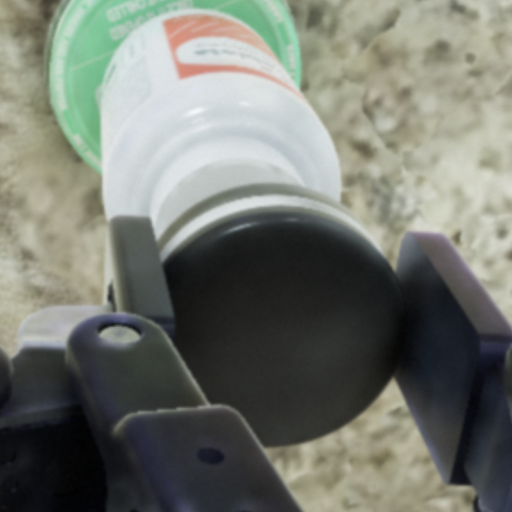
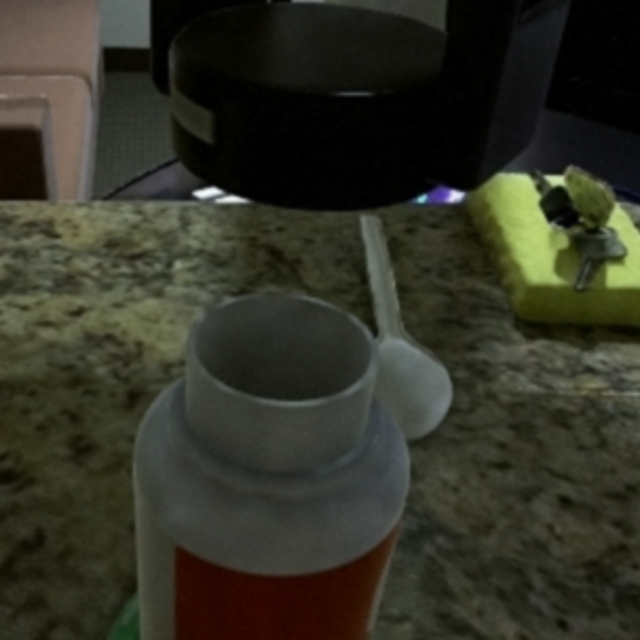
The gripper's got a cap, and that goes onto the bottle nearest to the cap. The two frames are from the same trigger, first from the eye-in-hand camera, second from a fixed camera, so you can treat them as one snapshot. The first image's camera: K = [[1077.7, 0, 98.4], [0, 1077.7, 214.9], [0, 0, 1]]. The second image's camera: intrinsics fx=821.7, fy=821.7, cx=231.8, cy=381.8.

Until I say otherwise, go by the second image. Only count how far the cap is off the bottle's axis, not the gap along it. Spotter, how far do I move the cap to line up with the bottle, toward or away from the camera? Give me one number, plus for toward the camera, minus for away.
+2.9 mm
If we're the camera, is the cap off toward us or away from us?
away from us
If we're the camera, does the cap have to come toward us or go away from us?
toward us
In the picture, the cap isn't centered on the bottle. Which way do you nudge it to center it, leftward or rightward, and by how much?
Leftward, 1.2 mm
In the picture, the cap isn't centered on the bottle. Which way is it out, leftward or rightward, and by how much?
Rightward, 1.2 mm
